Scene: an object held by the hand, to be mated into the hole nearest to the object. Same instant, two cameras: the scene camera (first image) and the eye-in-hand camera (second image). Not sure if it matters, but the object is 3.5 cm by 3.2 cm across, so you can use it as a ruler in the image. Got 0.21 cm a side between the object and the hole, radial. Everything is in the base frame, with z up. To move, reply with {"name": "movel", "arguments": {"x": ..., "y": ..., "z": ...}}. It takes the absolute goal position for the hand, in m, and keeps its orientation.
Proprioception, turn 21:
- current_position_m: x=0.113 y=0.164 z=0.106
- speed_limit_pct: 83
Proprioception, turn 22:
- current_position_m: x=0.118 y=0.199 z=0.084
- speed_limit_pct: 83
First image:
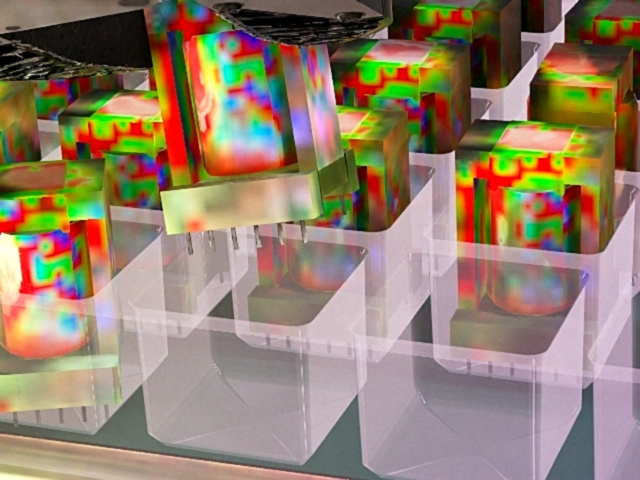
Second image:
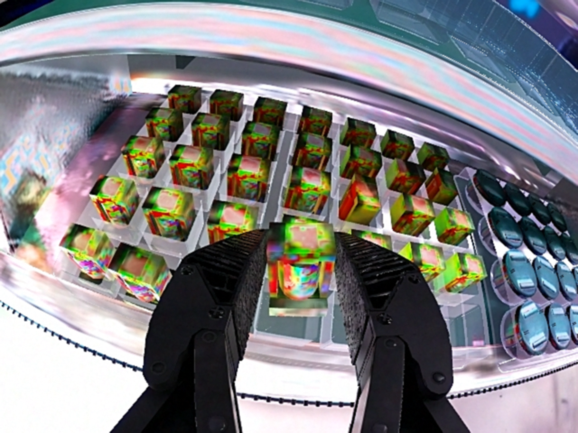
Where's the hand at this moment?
x=0.118 y=0.199 z=0.084
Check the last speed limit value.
83%
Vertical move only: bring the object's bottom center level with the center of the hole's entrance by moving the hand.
{"name": "movel", "arguments": {"x": 0.118, "y": 0.199, "z": 0.076}}
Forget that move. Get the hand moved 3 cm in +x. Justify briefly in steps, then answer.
Now at x=0.118 y=0.199 z=0.084
Move by x=0.030 y=0.000 z=0.000
x: 0.118 + 0.030 = 0.148
y: 0.199 + 0.000 = 0.199
z: 0.084 + 0.000 = 0.084
=> {"name": "movel", "arguments": {"x": 0.148, "y": 0.199, "z": 0.084}}
